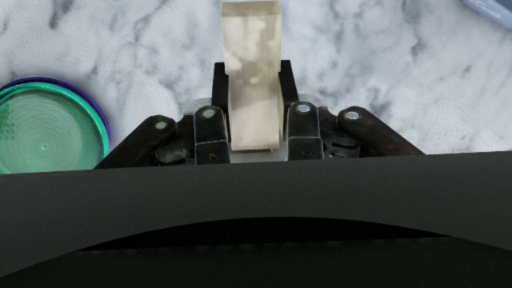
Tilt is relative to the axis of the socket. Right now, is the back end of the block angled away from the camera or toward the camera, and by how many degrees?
Away from the camera, 4.4 degrees
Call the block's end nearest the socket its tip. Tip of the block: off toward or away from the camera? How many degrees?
Toward, 4.4°
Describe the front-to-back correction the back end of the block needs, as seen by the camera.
Leaning toward the camera
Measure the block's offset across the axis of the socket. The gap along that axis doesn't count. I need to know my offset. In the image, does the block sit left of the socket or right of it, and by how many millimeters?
Right of it, 4.0 mm
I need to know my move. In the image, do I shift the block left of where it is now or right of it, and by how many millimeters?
Left of it, 4.0 mm
